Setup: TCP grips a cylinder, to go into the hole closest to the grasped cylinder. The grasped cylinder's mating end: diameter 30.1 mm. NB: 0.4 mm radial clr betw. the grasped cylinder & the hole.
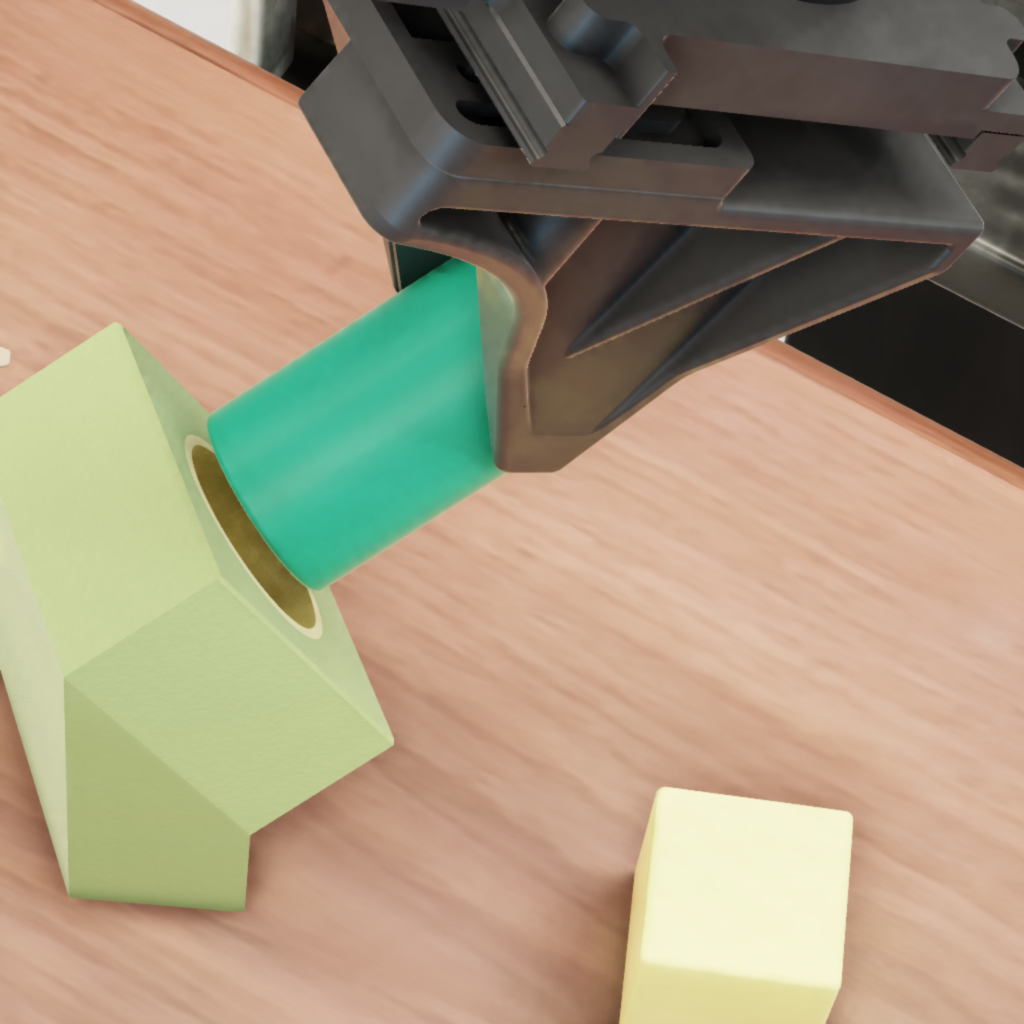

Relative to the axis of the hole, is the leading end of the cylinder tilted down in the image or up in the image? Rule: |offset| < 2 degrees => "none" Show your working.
Leading end at (261, 504)
30 mm back along its center line: (439, 394)
If it were straight, that would be at (437, 391)
The difference has a component of 3.4 px down in the image
At about 7.08 px/mm, that's 3.4 / 7.08 = 0.5 mm
Its rear end leans asin(0.5 / 30) = 1° that way, so its leading end points up in the image
Answer: none
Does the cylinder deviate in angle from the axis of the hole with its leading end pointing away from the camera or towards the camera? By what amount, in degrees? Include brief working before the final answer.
If it were straight, the cylinder would be seen about 78° from end-on
It's seen about 80° from end-on
Its rear end leans 80 - 78 = 2° away from the camera, so its leading end points towards the camera
Answer: 2 degrees towards
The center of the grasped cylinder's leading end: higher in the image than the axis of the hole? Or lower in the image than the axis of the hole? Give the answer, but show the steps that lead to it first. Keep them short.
Leading end at (261, 504), hole at (254, 536)
Gap along the axis ≈ 3.0 mm
Pushed straight in, it lands at (244, 515)
Its miss has a component of 22.7 px up in the image
Scale that way ≈ 7.03 px/mm
Offset = 22.7 / 7.03 = 3.2 mm
Answer: Higher
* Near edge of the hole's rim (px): (235, 549)
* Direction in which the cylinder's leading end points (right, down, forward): [-0.85, 0.52, 0.12]
